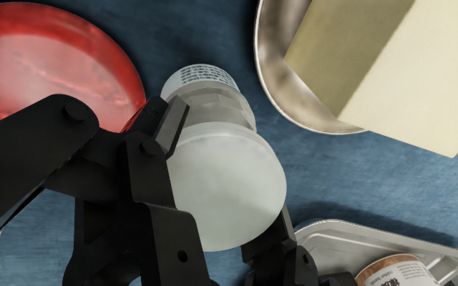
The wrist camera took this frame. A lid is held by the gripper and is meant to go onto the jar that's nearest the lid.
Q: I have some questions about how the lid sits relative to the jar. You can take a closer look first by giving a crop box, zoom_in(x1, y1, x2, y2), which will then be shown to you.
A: zoom_in(100, 20, 350, 270)
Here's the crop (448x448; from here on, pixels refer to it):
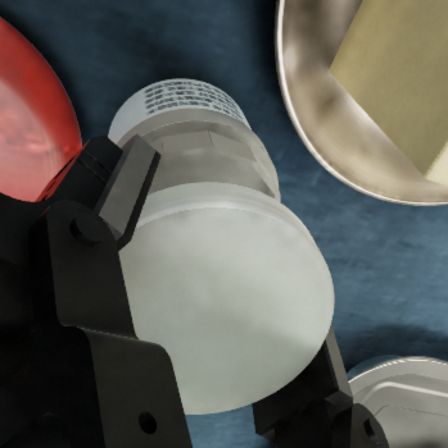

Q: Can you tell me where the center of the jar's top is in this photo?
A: (197, 224)

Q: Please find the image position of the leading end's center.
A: (203, 291)

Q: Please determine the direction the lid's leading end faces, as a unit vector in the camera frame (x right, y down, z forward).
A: [-0.14, -0.47, 0.87]

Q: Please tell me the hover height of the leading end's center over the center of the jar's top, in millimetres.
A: 28

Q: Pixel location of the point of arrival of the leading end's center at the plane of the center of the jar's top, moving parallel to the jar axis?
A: (188, 217)

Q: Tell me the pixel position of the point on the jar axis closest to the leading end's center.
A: (213, 298)

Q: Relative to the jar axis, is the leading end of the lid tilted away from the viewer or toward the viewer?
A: Away

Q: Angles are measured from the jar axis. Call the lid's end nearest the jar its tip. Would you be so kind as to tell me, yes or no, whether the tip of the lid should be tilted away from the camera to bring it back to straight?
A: No

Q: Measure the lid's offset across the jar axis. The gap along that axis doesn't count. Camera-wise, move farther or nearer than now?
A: Farther

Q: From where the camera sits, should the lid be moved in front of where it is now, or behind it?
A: behind
